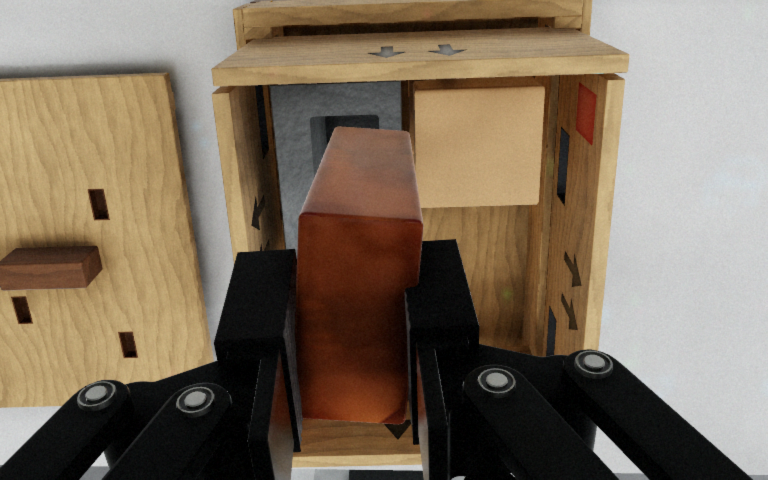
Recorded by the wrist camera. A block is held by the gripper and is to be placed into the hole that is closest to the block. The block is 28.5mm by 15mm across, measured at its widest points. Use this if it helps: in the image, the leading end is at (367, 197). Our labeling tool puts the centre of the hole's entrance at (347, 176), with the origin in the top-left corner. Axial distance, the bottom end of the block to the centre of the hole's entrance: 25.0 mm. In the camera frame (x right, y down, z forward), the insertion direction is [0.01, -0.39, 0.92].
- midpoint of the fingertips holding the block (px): (350, 295)
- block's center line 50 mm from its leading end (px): (357, 297)
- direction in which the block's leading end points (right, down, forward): [0.01, -0.33, 0.94]
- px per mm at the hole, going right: 4.2
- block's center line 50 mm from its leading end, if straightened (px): (357, 318)
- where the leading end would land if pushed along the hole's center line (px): (370, 162)
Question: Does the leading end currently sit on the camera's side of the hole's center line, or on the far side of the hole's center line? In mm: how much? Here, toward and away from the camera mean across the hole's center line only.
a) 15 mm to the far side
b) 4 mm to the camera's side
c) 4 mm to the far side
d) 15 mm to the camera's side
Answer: b
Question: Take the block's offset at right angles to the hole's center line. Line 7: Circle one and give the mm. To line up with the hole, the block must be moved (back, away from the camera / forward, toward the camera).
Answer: Back, away from the camera, 4 mm
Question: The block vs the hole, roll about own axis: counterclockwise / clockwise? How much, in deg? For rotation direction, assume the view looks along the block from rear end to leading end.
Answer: clockwise, 6 deg
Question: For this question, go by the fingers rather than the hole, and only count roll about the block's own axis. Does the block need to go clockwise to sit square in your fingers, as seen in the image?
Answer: No
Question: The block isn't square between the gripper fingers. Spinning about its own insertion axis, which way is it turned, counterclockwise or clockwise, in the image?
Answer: clockwise
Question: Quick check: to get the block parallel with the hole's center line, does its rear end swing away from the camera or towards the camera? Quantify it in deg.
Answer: away, 4 deg
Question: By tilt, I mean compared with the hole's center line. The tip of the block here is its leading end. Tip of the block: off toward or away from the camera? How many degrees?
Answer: Away, 4°
